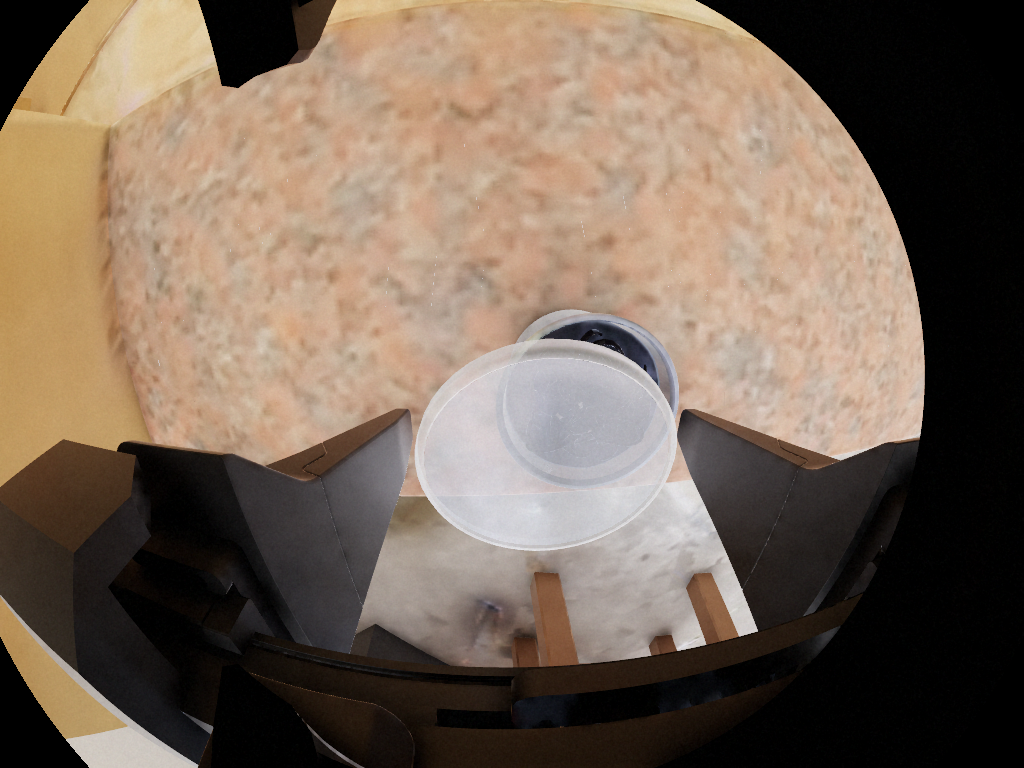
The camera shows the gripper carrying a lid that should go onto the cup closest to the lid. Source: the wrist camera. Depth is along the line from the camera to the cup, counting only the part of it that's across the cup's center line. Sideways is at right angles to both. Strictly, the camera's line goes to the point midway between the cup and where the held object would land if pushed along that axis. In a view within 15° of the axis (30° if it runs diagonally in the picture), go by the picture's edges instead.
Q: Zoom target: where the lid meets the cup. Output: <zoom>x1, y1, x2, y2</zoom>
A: <zoom>280, 130, 850, 700</zoom>
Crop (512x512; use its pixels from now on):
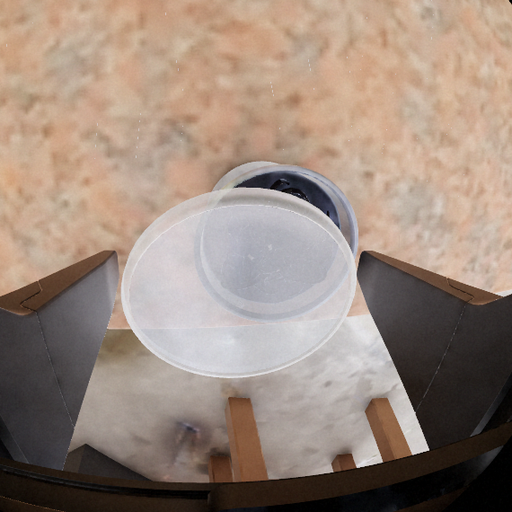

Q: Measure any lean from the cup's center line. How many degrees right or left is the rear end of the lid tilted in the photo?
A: 4° left.

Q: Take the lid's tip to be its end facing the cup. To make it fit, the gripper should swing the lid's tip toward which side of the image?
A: Left

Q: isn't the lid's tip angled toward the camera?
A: yes

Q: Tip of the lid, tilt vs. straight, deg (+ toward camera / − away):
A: 10°

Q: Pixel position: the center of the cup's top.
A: [280, 251]

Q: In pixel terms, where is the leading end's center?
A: [240, 295]

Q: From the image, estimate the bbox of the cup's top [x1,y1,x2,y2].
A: [194, 165, 359, 323]

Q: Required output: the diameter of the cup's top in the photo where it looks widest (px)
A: 170 px

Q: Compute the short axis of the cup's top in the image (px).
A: 152 px

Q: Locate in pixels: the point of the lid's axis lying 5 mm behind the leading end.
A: [241, 305]

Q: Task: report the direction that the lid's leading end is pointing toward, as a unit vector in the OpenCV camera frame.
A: [-0.02, -0.50, 0.87]

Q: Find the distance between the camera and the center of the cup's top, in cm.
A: 16.2 cm

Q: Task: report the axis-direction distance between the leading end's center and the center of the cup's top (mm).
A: 38.1 mm

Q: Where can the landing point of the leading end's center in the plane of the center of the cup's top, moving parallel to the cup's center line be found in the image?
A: [231, 253]

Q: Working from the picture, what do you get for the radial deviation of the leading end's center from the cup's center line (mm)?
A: 22.6 mm

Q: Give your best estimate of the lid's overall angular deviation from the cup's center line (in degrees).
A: 11°
